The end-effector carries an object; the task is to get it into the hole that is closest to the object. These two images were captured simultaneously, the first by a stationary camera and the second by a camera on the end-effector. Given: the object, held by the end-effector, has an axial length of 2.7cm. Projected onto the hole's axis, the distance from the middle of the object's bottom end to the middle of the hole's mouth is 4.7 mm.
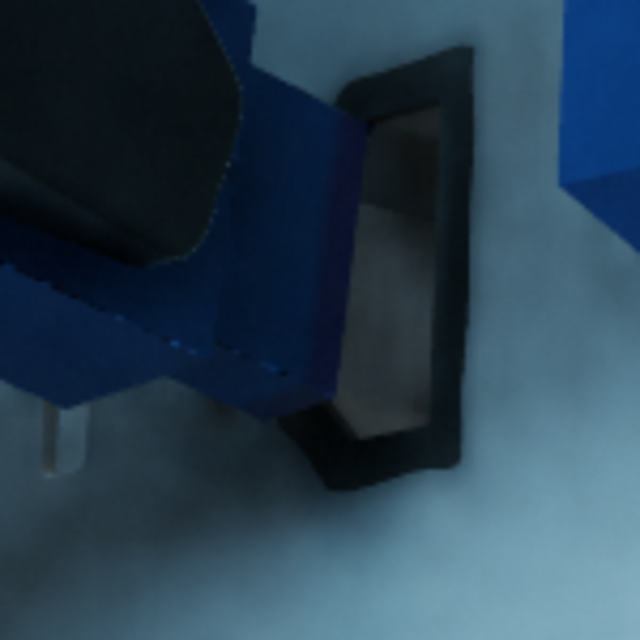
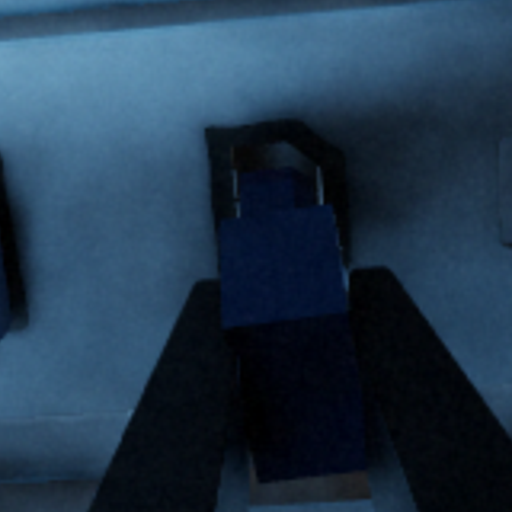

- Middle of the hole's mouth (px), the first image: (374, 274)
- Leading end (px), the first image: (304, 275)
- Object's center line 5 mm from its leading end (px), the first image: (237, 243)
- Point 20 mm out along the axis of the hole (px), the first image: (92, 201)
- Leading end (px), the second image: (285, 227)
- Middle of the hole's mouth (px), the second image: (280, 215)
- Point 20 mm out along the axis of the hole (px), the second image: (289, 308)
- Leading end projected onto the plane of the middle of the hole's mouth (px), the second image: (283, 207)
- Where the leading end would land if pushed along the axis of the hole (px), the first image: (369, 292)
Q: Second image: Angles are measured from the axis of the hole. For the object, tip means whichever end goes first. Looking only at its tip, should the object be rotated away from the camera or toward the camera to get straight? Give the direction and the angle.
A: Away from the camera, 10°
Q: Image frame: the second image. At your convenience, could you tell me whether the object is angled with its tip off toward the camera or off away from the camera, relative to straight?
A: Toward
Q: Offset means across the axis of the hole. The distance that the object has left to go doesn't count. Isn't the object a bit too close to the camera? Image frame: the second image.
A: Yes
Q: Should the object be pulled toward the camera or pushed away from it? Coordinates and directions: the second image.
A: pushed
